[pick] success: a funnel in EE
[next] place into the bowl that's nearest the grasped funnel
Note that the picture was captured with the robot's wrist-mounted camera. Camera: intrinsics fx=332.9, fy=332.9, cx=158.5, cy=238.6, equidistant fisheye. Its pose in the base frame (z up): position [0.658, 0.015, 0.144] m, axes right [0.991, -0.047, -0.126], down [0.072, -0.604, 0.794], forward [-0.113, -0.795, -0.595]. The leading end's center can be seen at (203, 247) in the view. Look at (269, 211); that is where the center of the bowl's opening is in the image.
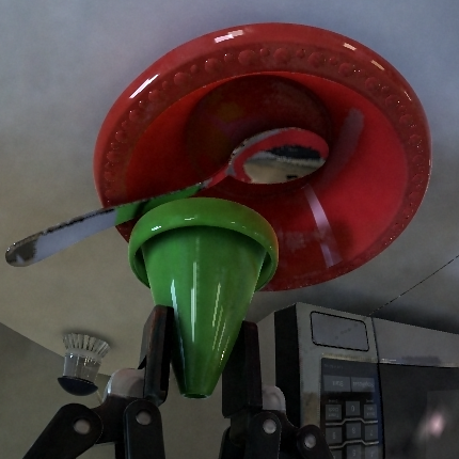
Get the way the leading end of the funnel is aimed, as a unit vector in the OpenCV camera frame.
[0.11, -0.79, 0.61]
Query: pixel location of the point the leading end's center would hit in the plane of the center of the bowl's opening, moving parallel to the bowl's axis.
(203, 244)
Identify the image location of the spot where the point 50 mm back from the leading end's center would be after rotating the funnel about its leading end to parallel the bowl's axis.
(196, 349)
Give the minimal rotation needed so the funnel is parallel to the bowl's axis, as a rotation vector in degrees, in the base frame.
[1, -1, 0]
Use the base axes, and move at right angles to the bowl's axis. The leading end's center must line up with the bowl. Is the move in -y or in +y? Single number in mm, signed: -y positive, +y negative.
-26.8
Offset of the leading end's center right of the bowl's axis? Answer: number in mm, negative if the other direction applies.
-29.7
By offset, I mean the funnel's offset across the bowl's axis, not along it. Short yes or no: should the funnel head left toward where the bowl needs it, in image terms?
No
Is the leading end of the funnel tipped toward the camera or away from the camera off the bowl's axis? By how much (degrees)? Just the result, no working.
0°
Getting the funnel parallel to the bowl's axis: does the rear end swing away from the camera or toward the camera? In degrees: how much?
0°
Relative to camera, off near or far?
Far
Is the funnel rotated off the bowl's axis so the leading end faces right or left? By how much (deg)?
left, 1°
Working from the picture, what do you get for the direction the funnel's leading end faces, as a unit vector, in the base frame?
[-0.02, -0.01, -1.00]
